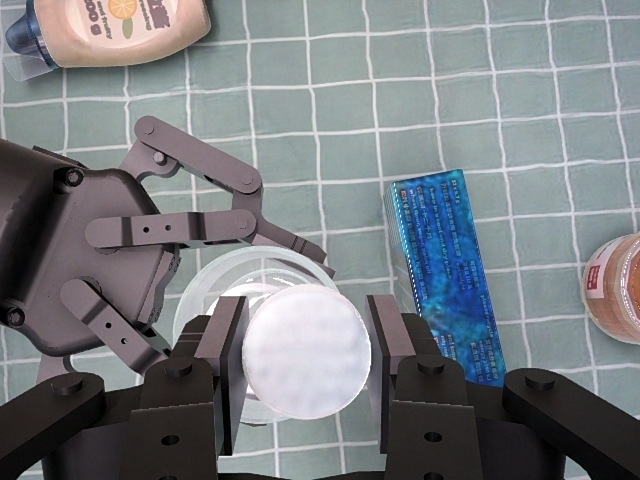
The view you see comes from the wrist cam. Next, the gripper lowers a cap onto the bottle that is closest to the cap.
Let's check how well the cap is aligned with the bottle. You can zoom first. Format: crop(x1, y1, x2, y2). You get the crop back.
crop(100, 90, 490, 480)
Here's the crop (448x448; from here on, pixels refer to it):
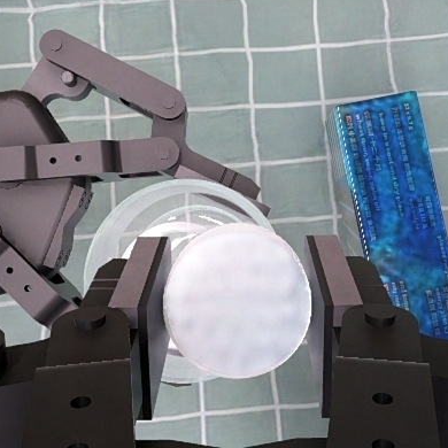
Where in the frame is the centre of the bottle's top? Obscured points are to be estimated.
(174, 287)
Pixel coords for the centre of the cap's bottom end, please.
(237, 291)
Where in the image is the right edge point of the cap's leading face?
(307, 291)
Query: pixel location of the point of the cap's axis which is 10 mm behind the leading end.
(237, 302)
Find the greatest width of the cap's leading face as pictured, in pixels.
140
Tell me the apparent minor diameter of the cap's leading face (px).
137
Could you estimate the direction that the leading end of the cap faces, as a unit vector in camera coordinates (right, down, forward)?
[-0.02, -0.06, 1.00]
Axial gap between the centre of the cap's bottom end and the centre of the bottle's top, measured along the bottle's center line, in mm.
Can't tell exactly when looking along the axis: roughly 1 to 19 mm. A side view would settle it.
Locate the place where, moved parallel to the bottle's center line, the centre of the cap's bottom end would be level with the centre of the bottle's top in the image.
(237, 290)
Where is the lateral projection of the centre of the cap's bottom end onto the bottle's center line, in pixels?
(172, 288)
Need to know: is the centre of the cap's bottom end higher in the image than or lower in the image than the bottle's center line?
lower
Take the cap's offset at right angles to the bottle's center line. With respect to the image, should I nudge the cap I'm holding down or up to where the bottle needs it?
up
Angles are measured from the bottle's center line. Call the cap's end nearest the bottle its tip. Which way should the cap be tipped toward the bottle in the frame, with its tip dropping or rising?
dropping
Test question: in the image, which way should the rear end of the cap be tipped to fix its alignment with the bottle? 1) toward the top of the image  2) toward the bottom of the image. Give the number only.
1
